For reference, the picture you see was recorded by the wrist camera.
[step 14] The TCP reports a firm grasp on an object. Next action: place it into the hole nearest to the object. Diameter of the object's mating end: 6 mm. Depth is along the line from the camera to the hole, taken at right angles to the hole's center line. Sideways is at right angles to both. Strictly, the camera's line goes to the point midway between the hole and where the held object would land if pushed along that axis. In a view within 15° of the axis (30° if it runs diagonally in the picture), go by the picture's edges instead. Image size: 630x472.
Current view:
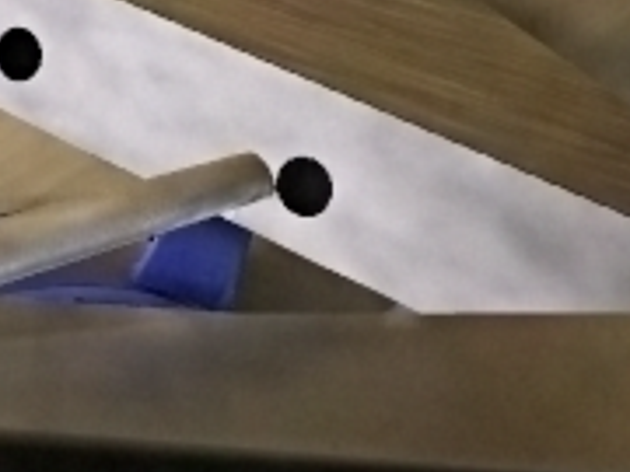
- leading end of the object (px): (268, 171)
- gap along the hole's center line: 29 mm
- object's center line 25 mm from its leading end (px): (168, 201)

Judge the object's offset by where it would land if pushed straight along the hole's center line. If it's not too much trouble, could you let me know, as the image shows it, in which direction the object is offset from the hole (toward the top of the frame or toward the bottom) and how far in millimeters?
Toward the top of the frame, 3 mm
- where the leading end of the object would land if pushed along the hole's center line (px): (343, 149)

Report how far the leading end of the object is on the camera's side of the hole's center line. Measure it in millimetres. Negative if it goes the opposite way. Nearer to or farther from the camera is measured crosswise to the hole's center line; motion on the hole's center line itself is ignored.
+7

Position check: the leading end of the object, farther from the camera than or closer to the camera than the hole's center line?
closer
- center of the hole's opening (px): (304, 186)

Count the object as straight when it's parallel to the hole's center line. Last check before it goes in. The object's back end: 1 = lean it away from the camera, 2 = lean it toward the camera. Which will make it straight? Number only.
2

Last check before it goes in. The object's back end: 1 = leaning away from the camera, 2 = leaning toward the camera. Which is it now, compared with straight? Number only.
1
